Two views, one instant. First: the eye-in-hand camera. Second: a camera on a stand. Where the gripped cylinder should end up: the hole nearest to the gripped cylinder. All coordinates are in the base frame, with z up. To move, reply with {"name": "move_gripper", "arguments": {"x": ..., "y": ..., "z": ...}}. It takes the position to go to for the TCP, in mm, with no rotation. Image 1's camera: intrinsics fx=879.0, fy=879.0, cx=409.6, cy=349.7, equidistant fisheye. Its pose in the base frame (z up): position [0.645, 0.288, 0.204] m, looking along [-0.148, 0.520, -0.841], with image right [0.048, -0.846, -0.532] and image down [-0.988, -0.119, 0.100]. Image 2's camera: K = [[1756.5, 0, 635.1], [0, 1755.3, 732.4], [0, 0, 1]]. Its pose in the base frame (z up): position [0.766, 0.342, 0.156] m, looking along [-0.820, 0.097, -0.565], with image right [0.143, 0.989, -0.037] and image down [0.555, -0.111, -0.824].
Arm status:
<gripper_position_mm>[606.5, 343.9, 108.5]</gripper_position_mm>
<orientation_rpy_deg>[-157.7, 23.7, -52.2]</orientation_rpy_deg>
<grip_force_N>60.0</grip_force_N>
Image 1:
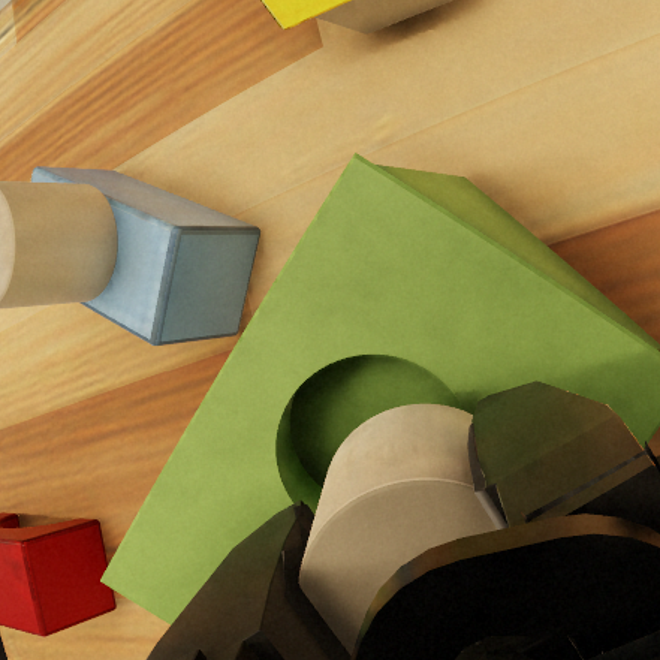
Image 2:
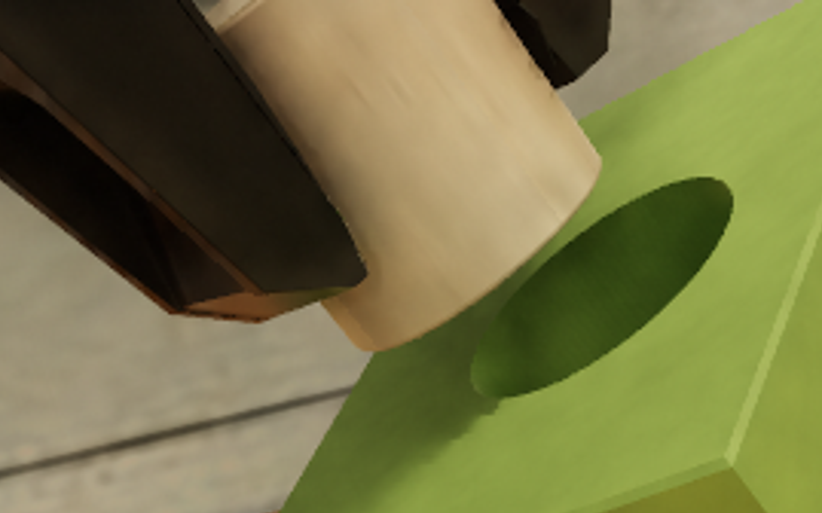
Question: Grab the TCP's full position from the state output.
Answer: [606.5, 343.9, 108.5]

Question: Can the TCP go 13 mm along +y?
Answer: {"name": "move_gripper", "arguments": {"x": 606.5, "y": 356.9, "z": 108.5}}
